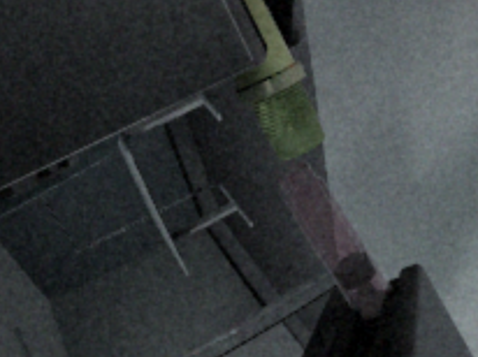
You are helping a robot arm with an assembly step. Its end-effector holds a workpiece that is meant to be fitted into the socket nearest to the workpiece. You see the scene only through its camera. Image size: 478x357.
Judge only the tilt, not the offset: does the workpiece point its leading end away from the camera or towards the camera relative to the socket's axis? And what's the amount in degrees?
3 degrees towards
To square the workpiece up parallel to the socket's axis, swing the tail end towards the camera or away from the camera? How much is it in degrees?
3 degrees towards
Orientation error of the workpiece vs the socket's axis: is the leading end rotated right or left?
left
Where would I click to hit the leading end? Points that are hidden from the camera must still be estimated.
(292, 171)
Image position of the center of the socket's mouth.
(302, 148)
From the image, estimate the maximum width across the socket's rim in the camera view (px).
45
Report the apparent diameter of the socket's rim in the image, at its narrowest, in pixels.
9
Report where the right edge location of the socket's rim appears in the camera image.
(323, 138)
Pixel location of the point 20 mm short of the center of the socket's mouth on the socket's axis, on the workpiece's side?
(354, 251)
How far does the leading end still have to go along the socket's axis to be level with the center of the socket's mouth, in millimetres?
2.6 mm
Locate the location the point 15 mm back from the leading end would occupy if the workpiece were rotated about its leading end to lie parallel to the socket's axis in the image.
(331, 248)
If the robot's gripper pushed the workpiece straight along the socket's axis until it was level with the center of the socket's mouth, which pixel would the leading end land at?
(285, 157)
